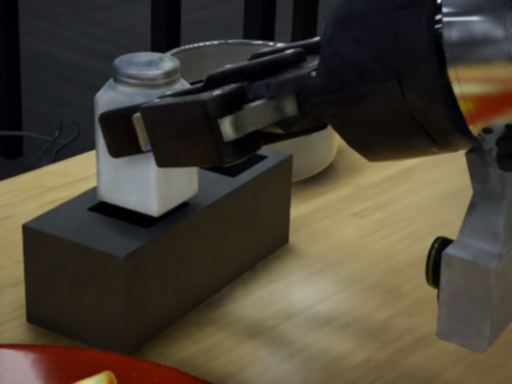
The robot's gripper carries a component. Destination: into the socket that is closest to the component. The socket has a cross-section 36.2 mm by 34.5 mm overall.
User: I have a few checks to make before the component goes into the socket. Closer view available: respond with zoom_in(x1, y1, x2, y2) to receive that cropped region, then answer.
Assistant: zoom_in(0, 0, 300, 300)
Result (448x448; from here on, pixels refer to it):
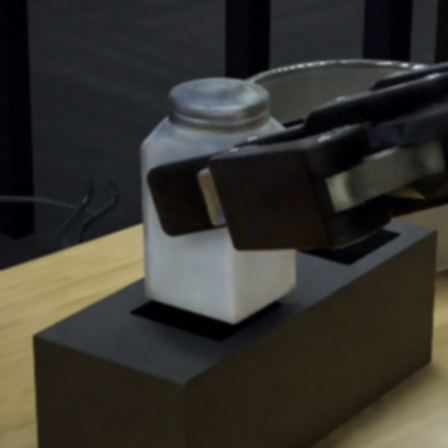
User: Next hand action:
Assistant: Shift the component 4.4 mm to the left and 1.4 mm toward the viewer. Then push it straight in.
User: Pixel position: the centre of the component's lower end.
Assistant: [220, 293]
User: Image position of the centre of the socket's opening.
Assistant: [206, 308]
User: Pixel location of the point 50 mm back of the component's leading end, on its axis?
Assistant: [219, 144]
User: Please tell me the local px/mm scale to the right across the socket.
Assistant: 3.2
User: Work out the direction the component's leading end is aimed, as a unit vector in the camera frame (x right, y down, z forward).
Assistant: [-0.03, 0.91, 0.41]
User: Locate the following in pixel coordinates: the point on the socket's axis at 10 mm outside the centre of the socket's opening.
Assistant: [206, 279]
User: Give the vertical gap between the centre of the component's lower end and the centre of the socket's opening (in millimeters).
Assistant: 4.6 mm
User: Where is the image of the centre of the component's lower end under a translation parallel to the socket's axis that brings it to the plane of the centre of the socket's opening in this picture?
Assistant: [220, 306]
